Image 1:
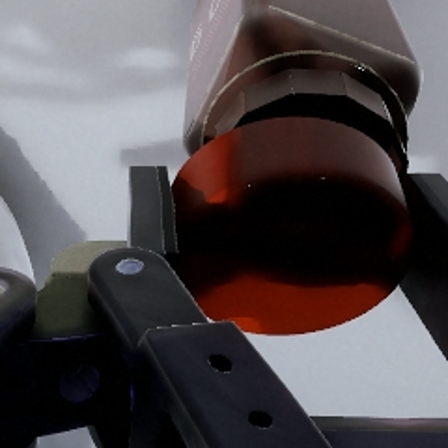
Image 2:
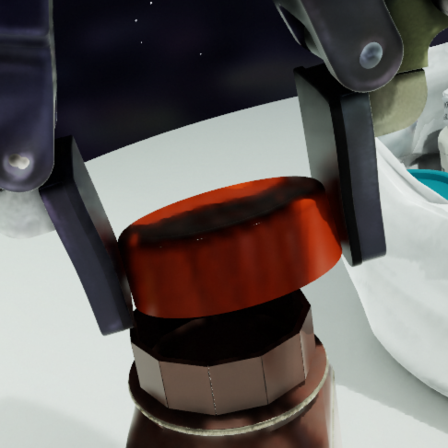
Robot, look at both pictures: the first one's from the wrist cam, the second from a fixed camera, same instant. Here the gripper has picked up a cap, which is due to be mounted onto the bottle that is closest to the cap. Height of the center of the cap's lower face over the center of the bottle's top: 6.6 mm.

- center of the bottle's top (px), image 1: [309, 178]
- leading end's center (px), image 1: [282, 205]
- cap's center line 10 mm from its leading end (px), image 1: [289, 244]
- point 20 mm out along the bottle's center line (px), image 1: [319, 241]
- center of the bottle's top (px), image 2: [216, 310]
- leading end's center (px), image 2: [235, 272]
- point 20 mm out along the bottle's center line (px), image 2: [201, 222]
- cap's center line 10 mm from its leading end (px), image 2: [223, 227]
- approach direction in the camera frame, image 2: [0.18, 0.94, 0.30]
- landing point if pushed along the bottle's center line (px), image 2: [240, 300]
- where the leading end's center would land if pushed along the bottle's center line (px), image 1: [279, 186]
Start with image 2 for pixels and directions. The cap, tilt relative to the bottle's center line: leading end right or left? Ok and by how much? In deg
6 degrees right
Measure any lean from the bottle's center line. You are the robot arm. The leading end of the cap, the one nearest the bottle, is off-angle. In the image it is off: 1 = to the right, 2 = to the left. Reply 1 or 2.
1
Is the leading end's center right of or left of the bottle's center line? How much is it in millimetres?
5.2 mm right
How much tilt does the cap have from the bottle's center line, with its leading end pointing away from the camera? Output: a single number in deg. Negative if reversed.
-9
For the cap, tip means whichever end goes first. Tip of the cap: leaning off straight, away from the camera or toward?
Toward
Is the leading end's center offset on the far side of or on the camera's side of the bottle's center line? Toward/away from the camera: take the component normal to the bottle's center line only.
far side
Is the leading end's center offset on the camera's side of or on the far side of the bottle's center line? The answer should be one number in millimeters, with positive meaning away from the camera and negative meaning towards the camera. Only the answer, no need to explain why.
2.8
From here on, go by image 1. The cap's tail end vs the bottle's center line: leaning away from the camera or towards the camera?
away
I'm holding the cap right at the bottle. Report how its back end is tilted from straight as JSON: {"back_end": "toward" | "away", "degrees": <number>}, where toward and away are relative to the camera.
{"back_end": "away", "degrees": 10}
